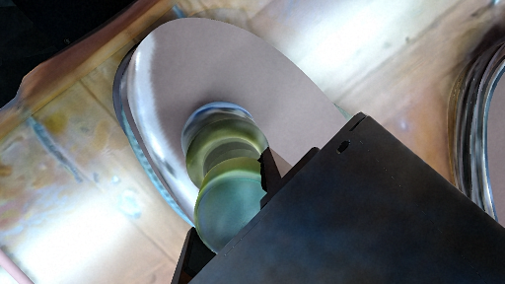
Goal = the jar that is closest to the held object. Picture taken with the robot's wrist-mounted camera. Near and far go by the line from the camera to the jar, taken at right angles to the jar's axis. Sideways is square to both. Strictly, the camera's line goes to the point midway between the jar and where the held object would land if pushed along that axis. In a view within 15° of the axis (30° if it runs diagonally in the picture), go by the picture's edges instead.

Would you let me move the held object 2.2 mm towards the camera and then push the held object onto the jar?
No. That move goes the wrong way. Tilt the held object's back end 12.0° right and 8.3° away from the camera, pivoting on its leading end. Move the held object 2.2 mm away from the camera. Then push it straight on.
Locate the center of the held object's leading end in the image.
[245, 200]
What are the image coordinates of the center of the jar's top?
[237, 179]
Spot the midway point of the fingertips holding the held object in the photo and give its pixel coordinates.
[246, 207]
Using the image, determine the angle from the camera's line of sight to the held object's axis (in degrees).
25.0°
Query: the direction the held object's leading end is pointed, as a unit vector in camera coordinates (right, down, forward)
[0.02, -0.28, 0.96]
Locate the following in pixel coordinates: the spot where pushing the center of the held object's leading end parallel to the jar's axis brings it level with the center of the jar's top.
[235, 176]
